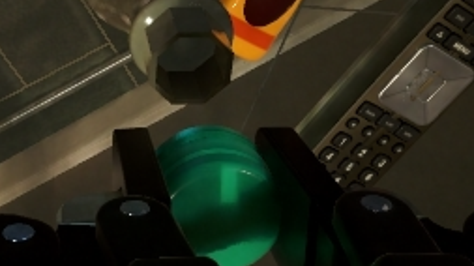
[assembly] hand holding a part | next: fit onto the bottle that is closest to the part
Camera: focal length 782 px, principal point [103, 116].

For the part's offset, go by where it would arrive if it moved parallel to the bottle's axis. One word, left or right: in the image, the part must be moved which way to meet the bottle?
right
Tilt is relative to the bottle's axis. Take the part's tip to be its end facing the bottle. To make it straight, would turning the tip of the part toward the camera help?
Yes
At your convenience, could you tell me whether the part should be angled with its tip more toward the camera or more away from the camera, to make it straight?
Toward
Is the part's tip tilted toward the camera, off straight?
No.
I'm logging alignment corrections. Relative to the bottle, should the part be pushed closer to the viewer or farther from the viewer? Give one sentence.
It should be pushed closer to the viewer.
